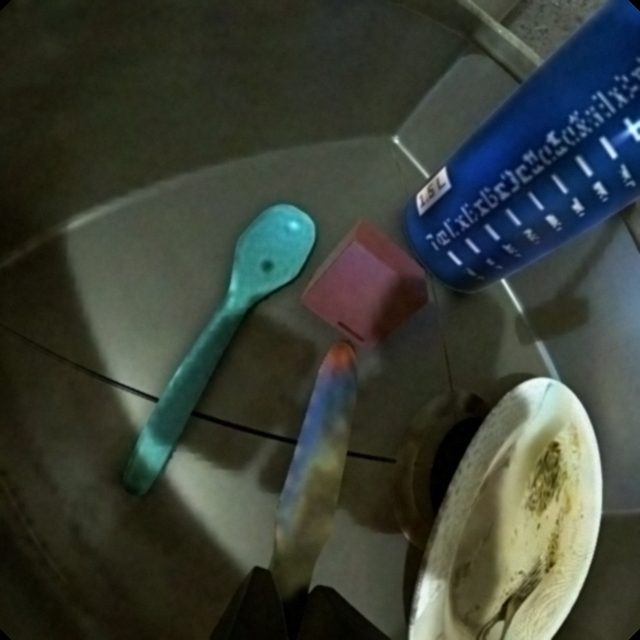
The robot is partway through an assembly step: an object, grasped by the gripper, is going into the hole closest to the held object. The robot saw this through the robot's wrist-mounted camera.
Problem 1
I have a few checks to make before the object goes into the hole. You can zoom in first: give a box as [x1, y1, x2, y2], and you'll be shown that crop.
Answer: [250, 280, 430, 460]
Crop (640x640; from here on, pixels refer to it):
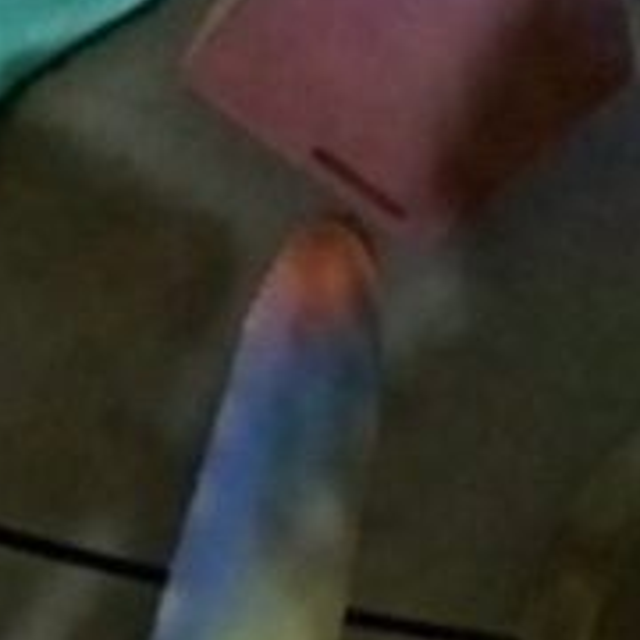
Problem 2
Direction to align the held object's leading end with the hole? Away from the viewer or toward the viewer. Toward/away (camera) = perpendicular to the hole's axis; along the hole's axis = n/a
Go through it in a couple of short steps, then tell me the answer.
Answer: Leading end at (345, 228), hole at (359, 184)
Gap along the axis ≈ 12.7 mm
Pushed straight in, it lands at (361, 167)
Its miss has a component of 17.1 px toward the viewer
Scale that way ≈ 6.07 px/mm
Offset = 17.1 / 6.07 = 2.8 mm
Final answer: away
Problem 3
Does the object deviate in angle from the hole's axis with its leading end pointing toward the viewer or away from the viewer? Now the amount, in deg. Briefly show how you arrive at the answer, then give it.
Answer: Leading end at (345, 228)
30 mm back along its center line: (301, 416)
If it were straight, that would be at (296, 415)
The difference has a component of 0.5 px toward the viewer
At about 6.26 px/mm, that's 0.5 / 6.26 = 0.1 mm
Its back end leans asin(0.1 / 30) = 0° that way
Final answer: 0°
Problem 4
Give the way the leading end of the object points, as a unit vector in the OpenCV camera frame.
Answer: [0.21, -0.57, 0.79]
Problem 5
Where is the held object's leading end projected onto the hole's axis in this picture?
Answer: (344, 246)
